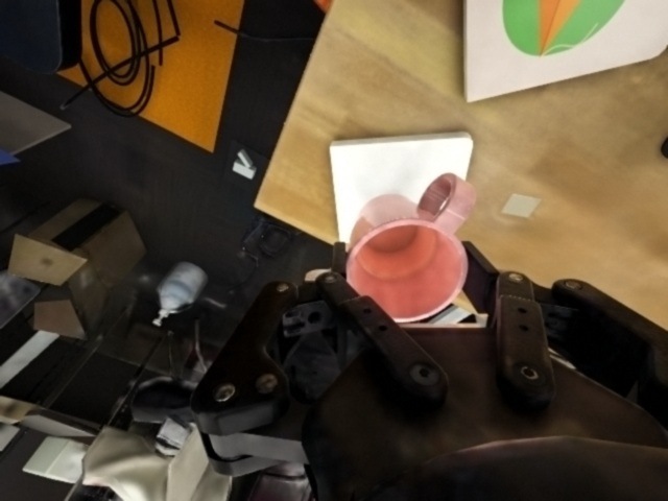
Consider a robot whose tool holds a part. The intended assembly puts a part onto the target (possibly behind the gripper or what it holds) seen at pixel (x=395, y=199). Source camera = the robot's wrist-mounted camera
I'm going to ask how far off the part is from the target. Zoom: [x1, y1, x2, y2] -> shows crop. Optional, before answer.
[240, 120, 500, 380]
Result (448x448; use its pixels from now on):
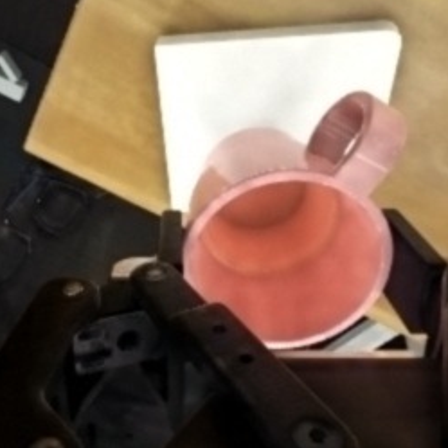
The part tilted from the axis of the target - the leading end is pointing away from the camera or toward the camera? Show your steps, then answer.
If it were straight, the part would be seen about 38° from end-on
It's seen about 24° from end-on
Its back end leans 38 - 24 = 14° toward the camera, so its leading end points away from the camera
=> Away
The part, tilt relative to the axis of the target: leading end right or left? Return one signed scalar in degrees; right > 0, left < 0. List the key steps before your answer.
Leading end at (255, 181)
50 mm back along its center line: (276, 242)
If it were straight, that would be at (251, 272)
The difference has a component of 23.7 px right
At about 3.08 px/mm, that's 23.7 / 3.08 = 7.7 mm
Its back end leans asin(7.7 / 50) = 9° that way, so its leading end points left
=> -9
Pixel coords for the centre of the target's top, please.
(267, 136)
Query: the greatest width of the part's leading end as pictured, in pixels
117 px
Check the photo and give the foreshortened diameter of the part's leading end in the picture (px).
104 px
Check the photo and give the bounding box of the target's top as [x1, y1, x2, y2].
[148, 29, 405, 215]
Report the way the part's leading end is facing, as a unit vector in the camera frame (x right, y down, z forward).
[0.03, -0.47, 0.88]
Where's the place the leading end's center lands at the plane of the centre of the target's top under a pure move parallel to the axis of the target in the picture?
(258, 138)
